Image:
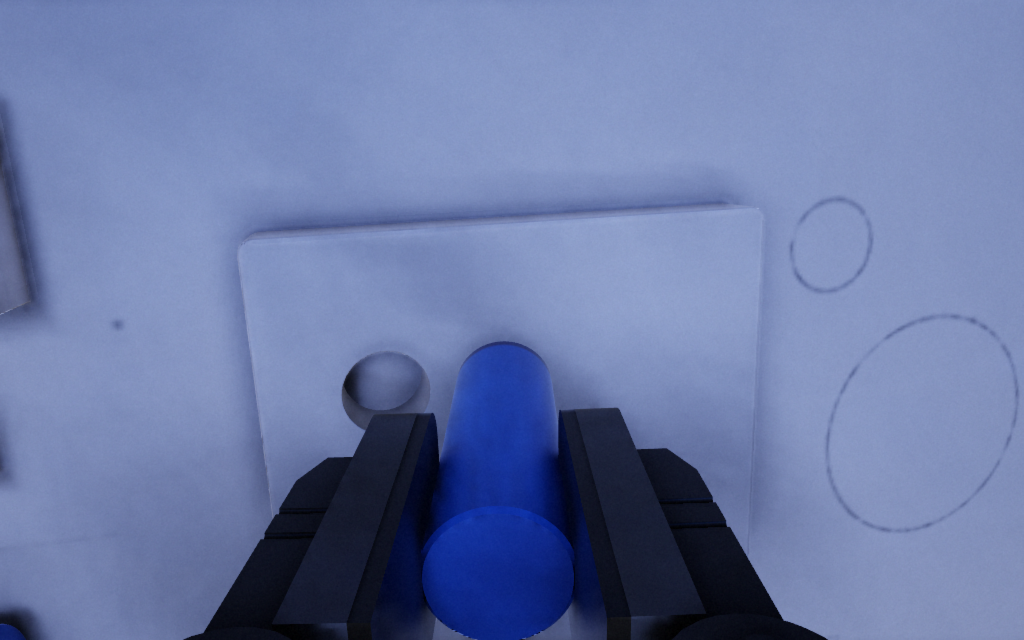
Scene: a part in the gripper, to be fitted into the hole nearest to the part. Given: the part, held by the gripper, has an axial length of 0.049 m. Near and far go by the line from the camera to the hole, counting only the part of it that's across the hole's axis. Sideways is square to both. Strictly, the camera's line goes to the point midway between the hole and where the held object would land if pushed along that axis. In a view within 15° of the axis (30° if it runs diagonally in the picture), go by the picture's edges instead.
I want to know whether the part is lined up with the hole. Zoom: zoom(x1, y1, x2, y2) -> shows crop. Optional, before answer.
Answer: zoom(150, 40, 750, 640)
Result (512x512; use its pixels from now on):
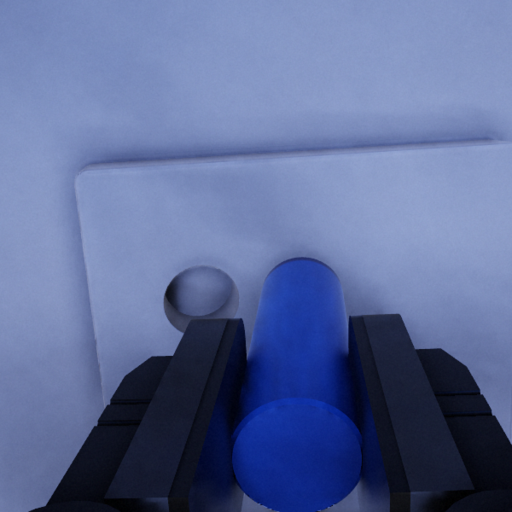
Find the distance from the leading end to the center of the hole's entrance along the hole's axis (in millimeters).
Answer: 21.4 mm
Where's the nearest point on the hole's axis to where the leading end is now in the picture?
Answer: x=209, y=337
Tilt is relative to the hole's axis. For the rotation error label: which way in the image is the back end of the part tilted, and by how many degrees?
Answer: Left, 14.6°
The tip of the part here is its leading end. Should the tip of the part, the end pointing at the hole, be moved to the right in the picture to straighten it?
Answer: No
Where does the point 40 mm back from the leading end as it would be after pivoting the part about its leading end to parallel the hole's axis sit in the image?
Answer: x=373, y=389
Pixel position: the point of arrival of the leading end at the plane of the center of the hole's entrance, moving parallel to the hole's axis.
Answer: x=280, y=266
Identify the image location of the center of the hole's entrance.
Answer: x=202, y=301
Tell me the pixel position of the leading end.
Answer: x=302, y=294
